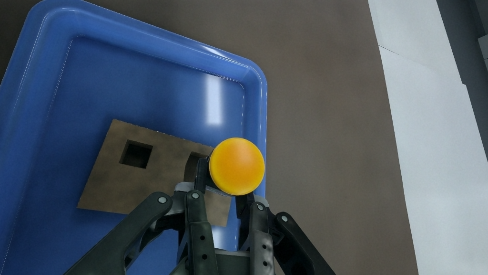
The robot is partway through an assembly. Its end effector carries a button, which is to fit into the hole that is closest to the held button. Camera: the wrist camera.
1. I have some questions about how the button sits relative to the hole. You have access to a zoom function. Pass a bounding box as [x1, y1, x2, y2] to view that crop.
[150, 140, 270, 260]
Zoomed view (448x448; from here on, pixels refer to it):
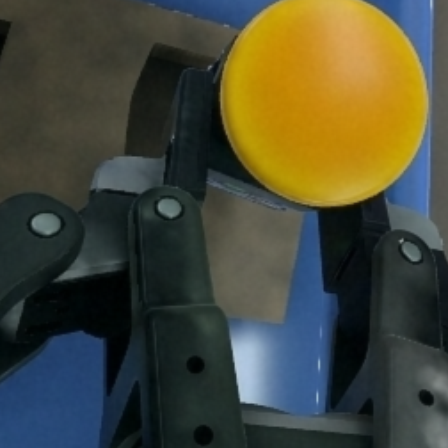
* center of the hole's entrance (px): (198,111)
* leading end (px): (242,139)
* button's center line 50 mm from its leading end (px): (291,114)
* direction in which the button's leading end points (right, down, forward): [-0.33, 0.29, 0.90]
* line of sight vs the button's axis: 13 degrees
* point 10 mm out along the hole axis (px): (207,109)
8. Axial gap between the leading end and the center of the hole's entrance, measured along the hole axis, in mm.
Unclear when looking along the axis: about 18 to 42 mm. A side view would help.
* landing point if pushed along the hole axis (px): (214,141)
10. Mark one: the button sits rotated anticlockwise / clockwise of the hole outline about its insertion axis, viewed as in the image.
clockwise
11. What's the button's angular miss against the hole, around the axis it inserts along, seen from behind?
10 degrees clockwise
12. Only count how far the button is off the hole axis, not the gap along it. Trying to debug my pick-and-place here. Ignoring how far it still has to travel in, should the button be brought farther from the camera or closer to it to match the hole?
Closer
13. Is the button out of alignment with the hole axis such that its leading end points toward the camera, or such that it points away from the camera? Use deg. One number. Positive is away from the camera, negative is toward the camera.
6
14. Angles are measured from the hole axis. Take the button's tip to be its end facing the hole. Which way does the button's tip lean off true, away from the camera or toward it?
Away
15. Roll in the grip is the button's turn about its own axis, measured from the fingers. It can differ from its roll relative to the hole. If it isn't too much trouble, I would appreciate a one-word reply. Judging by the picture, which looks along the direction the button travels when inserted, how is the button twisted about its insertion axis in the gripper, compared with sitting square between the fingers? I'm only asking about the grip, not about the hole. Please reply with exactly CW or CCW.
CW
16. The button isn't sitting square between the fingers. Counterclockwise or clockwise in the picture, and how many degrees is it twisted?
Clockwise, 10°
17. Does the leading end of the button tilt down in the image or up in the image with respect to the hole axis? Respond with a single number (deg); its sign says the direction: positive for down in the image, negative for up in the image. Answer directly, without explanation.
6
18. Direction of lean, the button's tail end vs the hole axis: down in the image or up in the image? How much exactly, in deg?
up, 6 degrees
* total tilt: 8 degrees
